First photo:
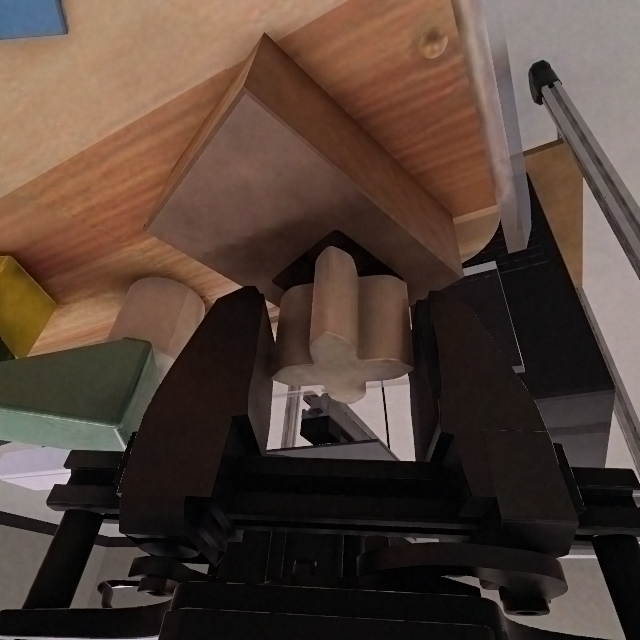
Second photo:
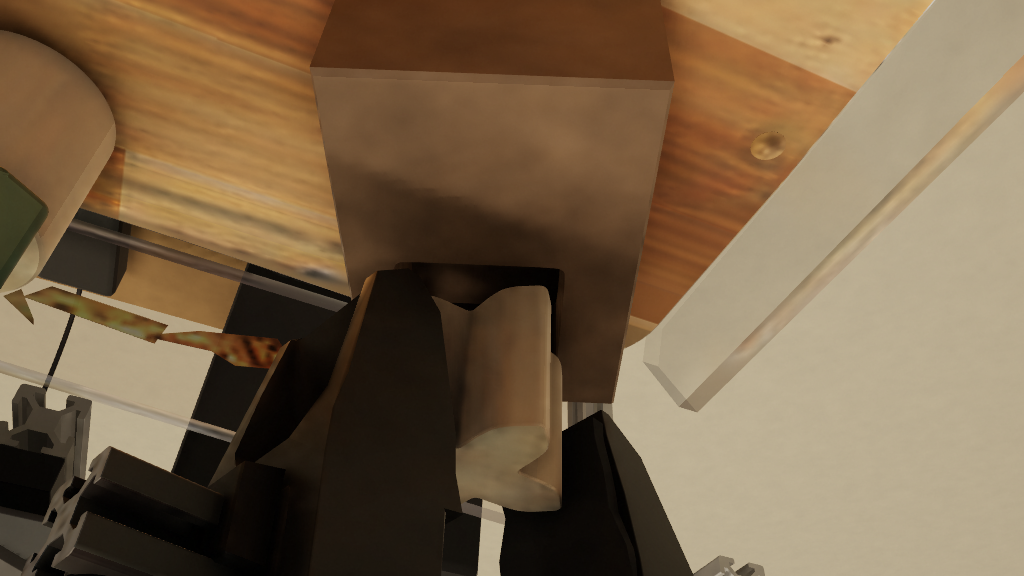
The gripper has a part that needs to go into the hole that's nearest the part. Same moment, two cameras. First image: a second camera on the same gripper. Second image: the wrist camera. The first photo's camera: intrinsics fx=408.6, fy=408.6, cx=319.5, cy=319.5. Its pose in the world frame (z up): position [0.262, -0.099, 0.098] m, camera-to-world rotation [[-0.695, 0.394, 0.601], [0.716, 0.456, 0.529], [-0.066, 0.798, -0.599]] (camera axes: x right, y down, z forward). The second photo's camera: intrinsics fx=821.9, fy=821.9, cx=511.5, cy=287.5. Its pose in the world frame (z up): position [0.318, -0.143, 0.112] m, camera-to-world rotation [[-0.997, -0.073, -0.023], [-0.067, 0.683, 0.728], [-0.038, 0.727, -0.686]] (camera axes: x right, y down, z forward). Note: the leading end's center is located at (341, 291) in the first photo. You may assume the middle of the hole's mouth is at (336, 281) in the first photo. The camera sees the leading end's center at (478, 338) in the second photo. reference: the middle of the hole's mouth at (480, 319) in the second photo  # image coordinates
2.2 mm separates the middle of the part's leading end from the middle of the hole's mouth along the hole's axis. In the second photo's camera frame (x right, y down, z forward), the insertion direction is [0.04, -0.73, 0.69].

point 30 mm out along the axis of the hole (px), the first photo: (330, 382)
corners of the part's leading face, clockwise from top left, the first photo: (329, 242), (409, 283), (351, 328), (278, 298)
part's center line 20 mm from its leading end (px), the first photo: (340, 357)
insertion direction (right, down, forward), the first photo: [0.07, -0.80, 0.60]
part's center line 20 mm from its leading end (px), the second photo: (468, 446)
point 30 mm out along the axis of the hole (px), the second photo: (465, 485)
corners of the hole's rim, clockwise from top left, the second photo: (392, 261), (566, 268), (556, 370), (404, 364)
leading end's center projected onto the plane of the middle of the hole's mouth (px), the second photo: (479, 328)
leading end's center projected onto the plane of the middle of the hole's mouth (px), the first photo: (342, 285)

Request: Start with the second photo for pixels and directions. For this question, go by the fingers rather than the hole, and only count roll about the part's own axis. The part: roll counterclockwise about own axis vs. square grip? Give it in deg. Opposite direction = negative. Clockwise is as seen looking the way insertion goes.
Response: -35

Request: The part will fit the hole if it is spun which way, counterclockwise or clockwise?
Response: clockwise

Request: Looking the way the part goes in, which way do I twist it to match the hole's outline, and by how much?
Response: Clockwise, 9°

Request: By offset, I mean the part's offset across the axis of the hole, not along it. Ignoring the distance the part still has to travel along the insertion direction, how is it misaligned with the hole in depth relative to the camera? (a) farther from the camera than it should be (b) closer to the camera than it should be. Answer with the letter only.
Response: a

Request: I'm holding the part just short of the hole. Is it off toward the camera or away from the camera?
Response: It's off away from the camera.

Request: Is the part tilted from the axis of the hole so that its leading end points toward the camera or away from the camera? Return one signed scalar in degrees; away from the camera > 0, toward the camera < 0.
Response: -1

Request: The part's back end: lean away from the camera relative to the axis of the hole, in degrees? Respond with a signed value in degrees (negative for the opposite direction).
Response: 1
